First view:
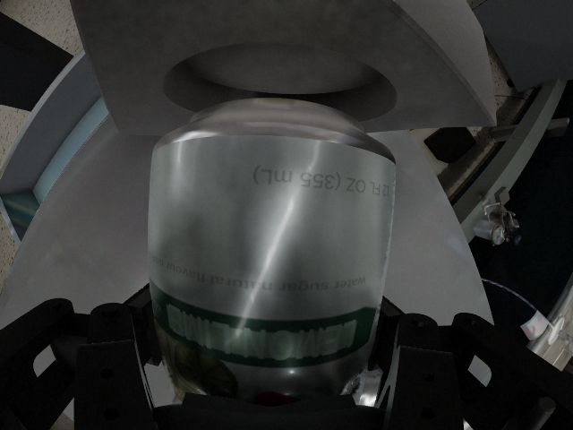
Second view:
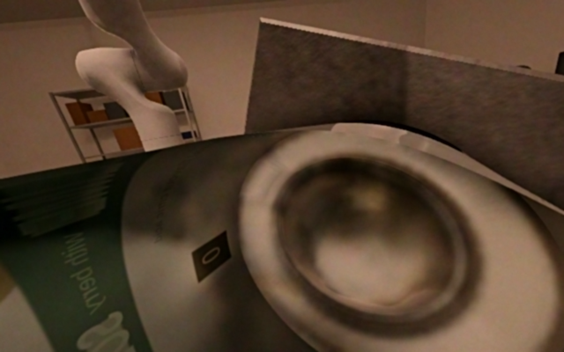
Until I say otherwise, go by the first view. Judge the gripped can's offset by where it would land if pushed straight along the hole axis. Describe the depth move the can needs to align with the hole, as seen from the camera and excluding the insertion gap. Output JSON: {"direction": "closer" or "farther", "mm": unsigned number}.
{"direction": "farther", "mm": 0.6}
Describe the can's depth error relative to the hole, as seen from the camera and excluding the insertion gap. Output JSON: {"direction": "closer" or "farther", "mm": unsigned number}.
{"direction": "closer", "mm": 0.6}
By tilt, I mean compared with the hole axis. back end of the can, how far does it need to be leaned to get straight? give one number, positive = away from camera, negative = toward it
+5°
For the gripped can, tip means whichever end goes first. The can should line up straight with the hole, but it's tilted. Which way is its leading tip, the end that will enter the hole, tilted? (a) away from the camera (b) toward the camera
a
